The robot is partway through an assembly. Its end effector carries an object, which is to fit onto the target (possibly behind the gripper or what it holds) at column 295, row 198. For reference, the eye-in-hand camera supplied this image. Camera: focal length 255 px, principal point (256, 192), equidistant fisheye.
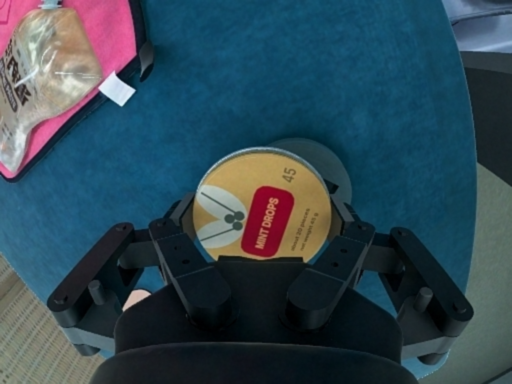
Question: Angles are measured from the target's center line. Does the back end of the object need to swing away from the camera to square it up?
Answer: Yes
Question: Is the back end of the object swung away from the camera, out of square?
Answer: No
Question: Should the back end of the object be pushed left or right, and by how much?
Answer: Left, 4°
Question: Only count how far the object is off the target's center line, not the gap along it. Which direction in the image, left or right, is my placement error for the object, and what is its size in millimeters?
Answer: Left, 19.7 mm
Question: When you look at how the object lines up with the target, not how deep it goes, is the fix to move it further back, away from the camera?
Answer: Yes
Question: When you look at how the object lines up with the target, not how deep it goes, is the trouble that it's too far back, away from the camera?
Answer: No
